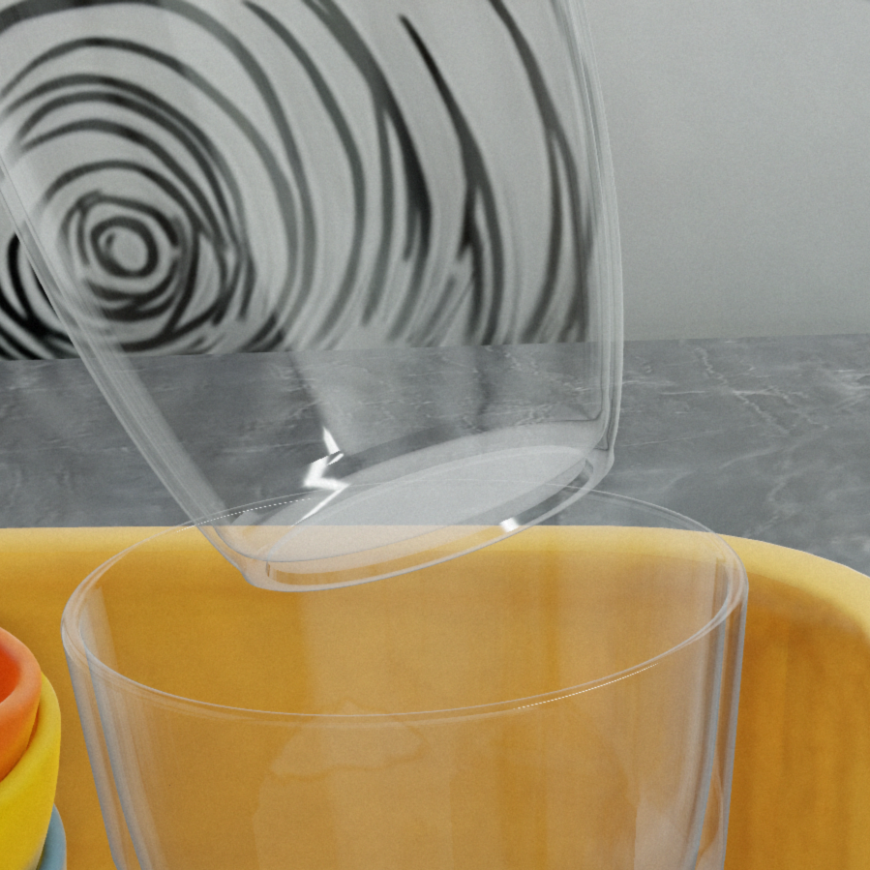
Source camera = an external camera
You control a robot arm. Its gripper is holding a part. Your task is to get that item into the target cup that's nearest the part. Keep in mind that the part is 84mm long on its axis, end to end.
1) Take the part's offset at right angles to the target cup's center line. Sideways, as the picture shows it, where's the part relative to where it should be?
Too far right

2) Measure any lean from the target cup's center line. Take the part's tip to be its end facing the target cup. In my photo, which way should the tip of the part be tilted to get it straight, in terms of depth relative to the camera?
Away from the camera

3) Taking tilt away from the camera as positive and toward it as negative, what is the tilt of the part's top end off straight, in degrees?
+5°

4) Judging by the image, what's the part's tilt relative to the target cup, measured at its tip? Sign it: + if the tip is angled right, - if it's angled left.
14°

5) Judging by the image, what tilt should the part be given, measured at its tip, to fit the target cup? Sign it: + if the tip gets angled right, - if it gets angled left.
-14°
